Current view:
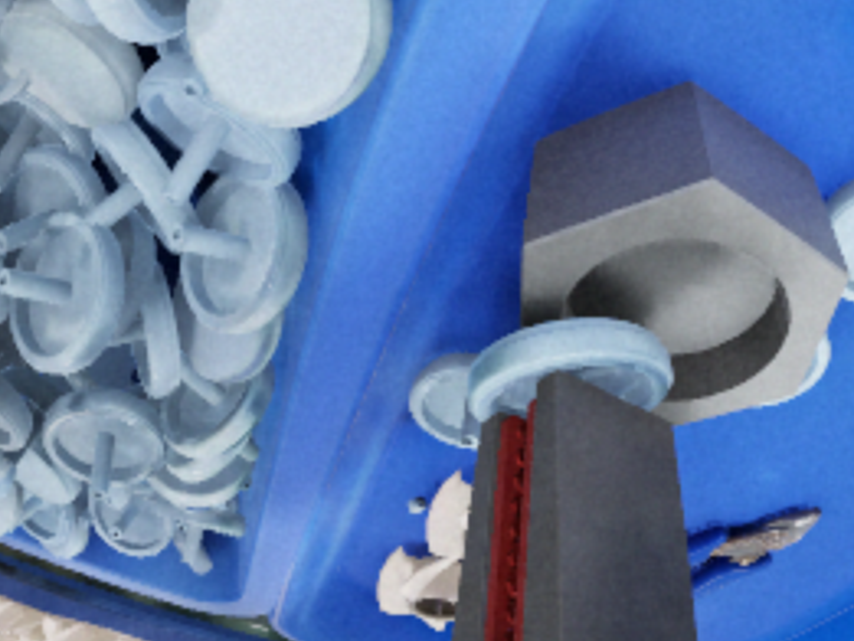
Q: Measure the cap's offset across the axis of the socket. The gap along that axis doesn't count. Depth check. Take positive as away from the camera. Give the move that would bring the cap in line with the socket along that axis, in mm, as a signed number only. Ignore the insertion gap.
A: -2

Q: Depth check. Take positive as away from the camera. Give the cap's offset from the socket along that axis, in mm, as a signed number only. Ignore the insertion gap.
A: +2

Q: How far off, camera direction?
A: 2 mm too far from the camera.

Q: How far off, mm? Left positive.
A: 18 mm

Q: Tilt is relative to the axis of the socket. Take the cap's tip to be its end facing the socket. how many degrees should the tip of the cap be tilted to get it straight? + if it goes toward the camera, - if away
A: -17°

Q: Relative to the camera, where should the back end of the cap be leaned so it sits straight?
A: Toward the camera

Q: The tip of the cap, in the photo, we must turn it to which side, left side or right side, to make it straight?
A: right

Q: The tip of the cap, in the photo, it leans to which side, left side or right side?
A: left
